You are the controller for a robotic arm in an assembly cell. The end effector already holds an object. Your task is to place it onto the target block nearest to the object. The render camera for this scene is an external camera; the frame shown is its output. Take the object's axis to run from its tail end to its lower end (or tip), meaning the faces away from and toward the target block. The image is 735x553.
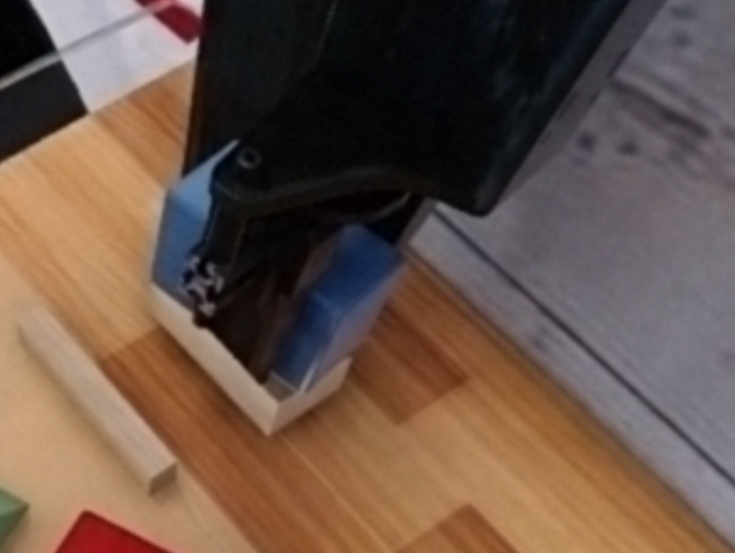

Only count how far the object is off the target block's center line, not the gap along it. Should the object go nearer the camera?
No

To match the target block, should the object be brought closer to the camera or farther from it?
Farther

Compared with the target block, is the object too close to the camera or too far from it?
Too close

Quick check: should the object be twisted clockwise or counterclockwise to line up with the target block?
clockwise

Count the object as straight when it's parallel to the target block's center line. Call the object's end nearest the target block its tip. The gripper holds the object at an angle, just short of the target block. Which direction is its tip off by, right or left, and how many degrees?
Left, 2.5 degrees

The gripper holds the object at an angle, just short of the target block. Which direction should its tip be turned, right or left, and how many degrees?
Right, 2.5 degrees

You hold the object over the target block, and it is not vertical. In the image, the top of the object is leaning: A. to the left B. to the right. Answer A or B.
B

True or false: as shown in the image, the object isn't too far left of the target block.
True

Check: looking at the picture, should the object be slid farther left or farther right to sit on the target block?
Farther left

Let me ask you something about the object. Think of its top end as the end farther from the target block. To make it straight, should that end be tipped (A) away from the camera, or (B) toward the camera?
B
